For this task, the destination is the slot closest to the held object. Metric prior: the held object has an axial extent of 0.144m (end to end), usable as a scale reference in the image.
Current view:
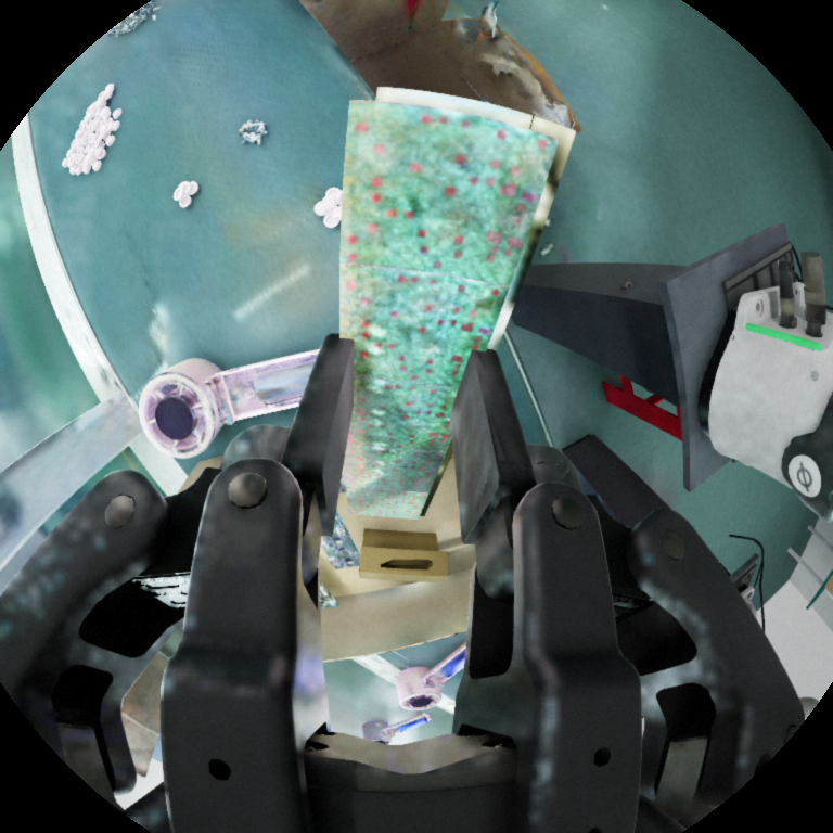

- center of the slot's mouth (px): (406, 563)
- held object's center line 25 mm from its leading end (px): (391, 489)
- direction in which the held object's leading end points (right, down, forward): [-0.14, 0.61, 0.78]
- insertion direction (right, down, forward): [-0.14, 0.59, 0.79]

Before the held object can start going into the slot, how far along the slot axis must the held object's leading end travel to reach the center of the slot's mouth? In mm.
Hard to tell from nearly end-on: about 87 to 114 mm. A side view would settle it.
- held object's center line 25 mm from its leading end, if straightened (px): (390, 490)
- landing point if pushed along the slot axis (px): (378, 561)
